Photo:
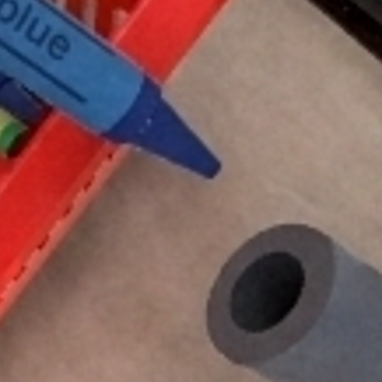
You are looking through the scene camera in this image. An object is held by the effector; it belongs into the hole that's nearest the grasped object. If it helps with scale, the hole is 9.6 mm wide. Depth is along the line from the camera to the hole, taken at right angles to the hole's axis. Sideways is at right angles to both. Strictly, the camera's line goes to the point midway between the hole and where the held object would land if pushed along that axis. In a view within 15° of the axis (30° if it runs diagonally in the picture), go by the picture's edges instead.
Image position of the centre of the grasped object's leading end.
[216, 171]
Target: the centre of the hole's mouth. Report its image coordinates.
[265, 291]
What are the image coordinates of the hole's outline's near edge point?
[291, 311]
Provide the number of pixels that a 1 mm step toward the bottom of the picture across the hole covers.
9.5
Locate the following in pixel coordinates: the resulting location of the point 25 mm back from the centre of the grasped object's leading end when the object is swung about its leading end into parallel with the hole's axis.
[30, 44]
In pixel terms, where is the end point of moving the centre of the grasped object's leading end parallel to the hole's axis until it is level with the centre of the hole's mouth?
[280, 215]
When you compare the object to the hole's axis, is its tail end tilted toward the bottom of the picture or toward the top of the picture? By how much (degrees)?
Up, 1°
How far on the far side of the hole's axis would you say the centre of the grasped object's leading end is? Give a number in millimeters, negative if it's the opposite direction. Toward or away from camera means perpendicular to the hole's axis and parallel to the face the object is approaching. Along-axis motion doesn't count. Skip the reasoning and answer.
5.4
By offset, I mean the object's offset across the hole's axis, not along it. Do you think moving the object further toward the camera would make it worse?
No
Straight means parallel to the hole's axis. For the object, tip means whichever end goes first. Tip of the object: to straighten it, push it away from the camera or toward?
Away
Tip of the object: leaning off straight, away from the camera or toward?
Toward
